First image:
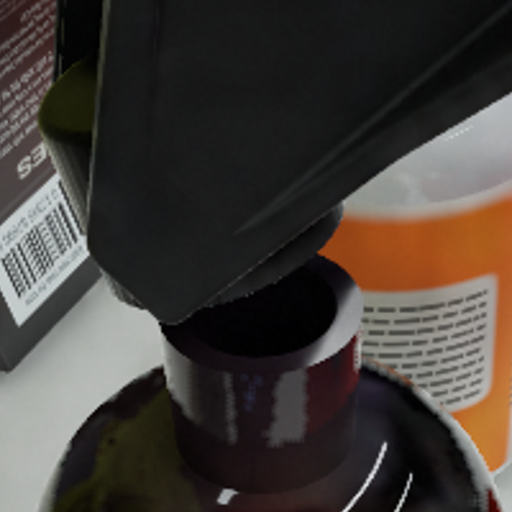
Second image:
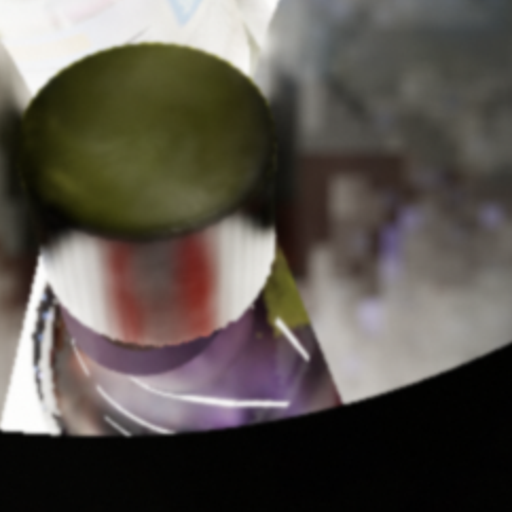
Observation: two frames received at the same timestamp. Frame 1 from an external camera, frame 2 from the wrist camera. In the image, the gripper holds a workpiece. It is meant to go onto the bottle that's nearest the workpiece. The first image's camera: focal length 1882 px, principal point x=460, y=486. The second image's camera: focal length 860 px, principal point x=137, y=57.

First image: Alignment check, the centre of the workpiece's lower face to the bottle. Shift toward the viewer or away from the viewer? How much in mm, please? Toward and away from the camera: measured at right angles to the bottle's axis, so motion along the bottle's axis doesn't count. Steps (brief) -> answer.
The first image: leading end at x=226, y=240, bottle at x=260, y=306
The second image: leading end at x=157, y=239, bottle at x=144, y=281
Let g be the gap along the axis, d the offset away from the first image's camera, and s the offset to the right in the first image
s ≈ -3.3 mm
In the first image it looks 7.1 mm out along the axis: 0.78 g + 0.63 d + 0.01 s = 7.1
In the second image it looks 2.2 mm out along the axis: 0.36 g - 0.71 d - 0.6 s = 2.2
Solving: g = 6.7 mm, d = 3.1 mm
=> 3.1 mm toward
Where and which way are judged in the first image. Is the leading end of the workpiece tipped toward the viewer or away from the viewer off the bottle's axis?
Toward
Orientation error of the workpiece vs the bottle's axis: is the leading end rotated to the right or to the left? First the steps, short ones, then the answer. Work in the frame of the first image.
Leading end at x=226, y=240
10 mm back along its center line: x=192, y=158
If it were straight, that would be at x=221, y=161
The difference has a component of 29.0 px to the left
At about 9.86 px/mm, that's 29.0 / 9.86 = 2.9 mm
Its rear end leans asin(2.9 / 10) = 17° that way, so its leading end points to the right
=> Right
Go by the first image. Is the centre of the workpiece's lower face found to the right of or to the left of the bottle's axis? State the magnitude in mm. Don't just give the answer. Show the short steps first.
Leading end at x=226, y=240, bottle at x=260, y=306
Gap along the axis ≈ 6.7 mm
Pushed straight on, it lands at x=229, y=289
Its miss has a component of 30.4 px to the left
Scale that way ≈ 9.35 px/mm
Offset = 30.4 / 9.35 = 3.3 mm
=> 3.3 mm left
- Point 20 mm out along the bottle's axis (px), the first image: x=252, y=150
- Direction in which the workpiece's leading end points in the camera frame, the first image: [0.28, 0.76, 0.58]
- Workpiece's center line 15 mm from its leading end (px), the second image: x=149, y=158
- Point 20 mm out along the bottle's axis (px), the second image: x=94, y=231
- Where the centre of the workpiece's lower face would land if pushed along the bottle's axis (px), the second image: x=171, y=255
